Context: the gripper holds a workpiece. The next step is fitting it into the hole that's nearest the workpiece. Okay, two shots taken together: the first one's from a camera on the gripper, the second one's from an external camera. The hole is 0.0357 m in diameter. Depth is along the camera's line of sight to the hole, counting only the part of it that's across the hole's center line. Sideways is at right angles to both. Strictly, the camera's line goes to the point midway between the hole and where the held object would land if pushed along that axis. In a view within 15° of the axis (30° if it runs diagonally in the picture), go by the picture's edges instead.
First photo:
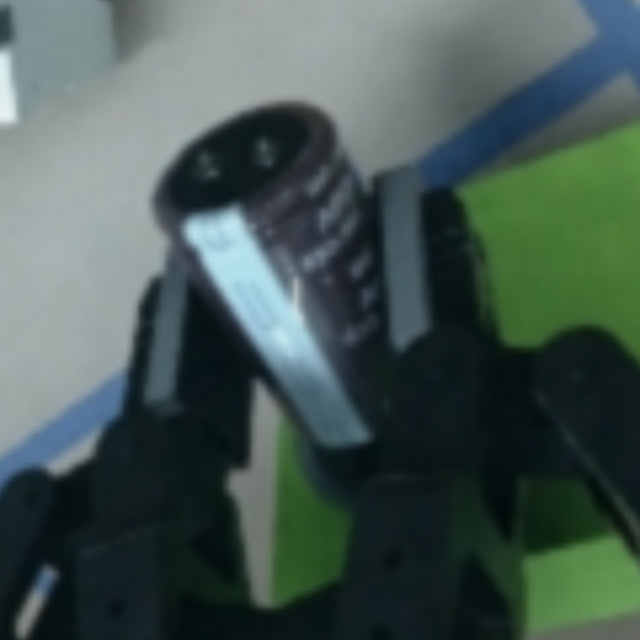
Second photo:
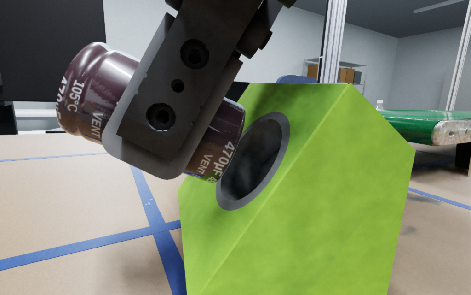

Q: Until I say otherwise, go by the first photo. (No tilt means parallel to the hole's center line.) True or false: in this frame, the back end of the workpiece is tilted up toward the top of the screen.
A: True
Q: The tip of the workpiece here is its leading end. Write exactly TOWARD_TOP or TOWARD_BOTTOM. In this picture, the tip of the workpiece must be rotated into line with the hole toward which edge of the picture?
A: TOWARD_TOP
